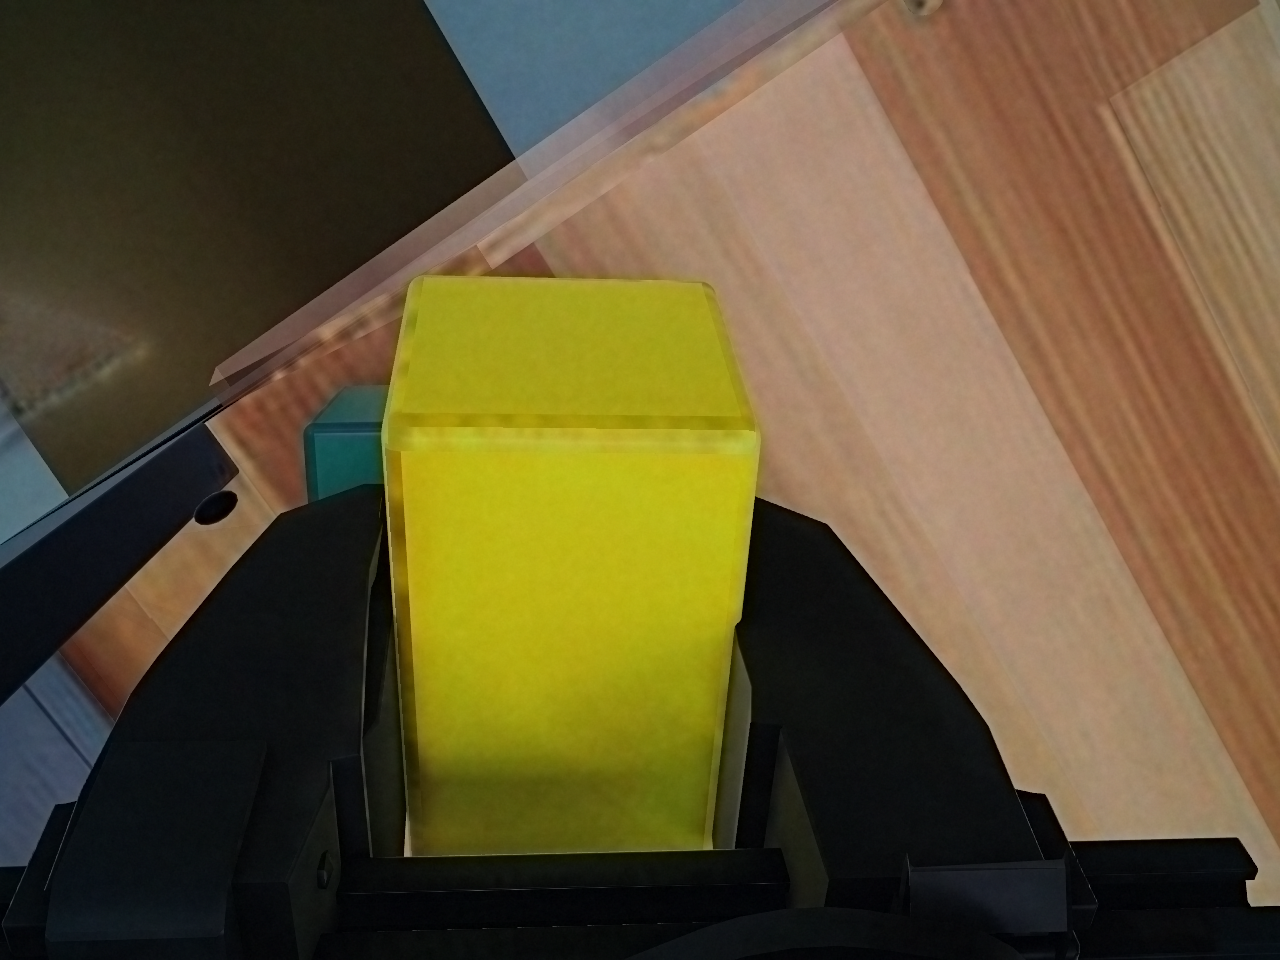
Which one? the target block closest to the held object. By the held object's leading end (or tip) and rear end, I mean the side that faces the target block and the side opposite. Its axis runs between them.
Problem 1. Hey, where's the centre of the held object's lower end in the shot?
(559, 546)

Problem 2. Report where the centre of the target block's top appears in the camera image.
(423, 536)

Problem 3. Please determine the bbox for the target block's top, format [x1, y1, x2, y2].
[299, 421, 540, 648]

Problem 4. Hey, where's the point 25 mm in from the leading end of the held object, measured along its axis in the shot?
(565, 708)

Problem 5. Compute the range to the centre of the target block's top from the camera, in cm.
16.1 cm

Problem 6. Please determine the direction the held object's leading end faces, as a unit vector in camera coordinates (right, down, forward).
[-0.07, -0.52, 0.85]

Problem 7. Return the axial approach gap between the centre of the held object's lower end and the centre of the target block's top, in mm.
29 mm

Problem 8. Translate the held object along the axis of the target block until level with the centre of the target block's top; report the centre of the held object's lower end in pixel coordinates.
(557, 479)

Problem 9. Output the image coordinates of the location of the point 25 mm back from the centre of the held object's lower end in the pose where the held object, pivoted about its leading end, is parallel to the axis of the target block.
(561, 633)

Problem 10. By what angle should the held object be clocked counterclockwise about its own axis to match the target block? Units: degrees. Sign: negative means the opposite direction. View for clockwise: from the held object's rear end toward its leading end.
1.0

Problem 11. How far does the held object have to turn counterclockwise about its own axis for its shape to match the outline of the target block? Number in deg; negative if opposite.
1.0

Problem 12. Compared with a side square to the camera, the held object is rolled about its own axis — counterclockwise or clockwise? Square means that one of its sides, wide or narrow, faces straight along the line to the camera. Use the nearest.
clockwise

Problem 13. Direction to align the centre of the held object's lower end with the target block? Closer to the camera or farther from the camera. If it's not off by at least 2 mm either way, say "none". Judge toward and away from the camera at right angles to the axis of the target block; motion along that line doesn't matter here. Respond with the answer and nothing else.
farther

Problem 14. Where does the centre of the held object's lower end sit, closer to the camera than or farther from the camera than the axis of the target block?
closer

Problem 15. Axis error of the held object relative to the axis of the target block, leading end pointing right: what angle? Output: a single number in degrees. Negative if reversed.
-3.7

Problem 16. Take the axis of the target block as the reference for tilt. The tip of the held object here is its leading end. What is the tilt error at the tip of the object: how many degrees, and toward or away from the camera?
16.9° toward the camera

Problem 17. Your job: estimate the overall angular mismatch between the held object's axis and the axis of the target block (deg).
17.3°
